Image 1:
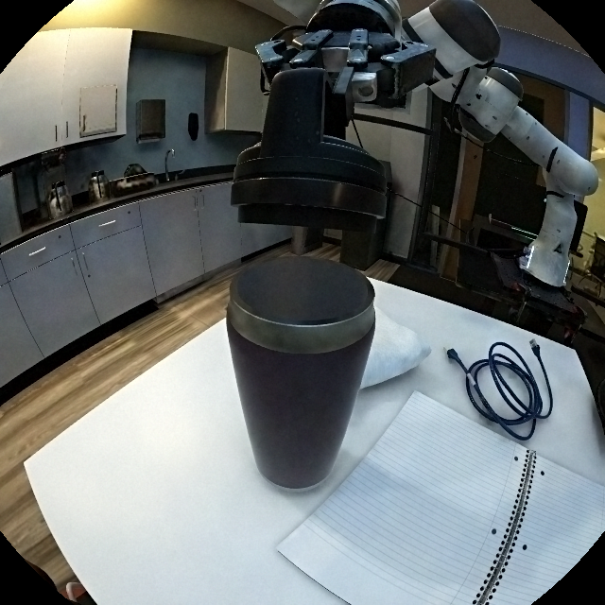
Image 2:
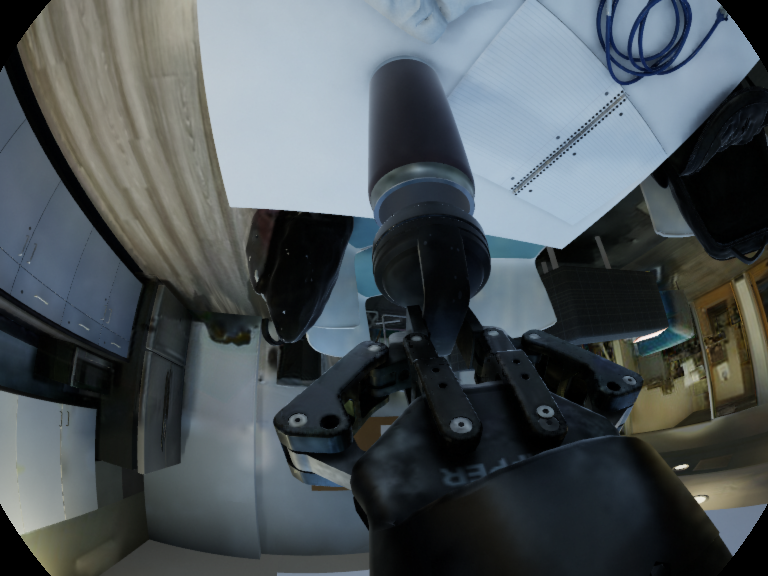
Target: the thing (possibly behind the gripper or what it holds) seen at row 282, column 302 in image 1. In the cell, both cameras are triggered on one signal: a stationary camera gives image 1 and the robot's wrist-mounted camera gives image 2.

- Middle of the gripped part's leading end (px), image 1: (306, 225)
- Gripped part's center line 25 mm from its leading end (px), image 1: (310, 178)
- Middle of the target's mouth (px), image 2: (424, 213)
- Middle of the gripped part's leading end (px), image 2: (428, 242)
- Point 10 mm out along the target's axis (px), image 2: (426, 224)
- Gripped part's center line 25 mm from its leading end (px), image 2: (432, 268)
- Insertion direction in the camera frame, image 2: [-0.03, -0.91, 0.41]
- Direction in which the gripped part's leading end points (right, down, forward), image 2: [0.01, -0.78, 0.62]
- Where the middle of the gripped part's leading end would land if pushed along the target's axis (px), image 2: (424, 209)
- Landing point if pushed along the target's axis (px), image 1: (304, 277)
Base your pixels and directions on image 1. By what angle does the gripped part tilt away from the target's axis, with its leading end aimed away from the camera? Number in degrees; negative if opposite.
-14
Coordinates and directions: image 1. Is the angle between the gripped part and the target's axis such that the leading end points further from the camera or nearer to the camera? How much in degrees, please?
Nearer, 14 deg
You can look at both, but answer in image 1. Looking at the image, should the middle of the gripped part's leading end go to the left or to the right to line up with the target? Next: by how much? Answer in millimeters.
Left, 1 mm
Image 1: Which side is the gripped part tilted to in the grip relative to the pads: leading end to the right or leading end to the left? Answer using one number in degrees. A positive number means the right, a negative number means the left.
3
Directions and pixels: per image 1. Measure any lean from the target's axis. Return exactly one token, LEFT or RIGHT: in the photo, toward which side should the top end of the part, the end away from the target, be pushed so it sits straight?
LEFT
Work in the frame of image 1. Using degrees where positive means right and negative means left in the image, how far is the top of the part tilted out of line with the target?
2°
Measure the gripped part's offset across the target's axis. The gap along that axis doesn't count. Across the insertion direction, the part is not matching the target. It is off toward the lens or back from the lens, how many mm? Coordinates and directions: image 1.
Back from the lens, 5 mm.
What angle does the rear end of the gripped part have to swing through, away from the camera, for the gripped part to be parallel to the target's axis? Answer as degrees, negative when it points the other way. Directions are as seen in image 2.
14
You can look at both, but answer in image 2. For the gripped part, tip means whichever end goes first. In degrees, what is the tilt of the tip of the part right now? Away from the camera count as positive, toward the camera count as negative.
+14°
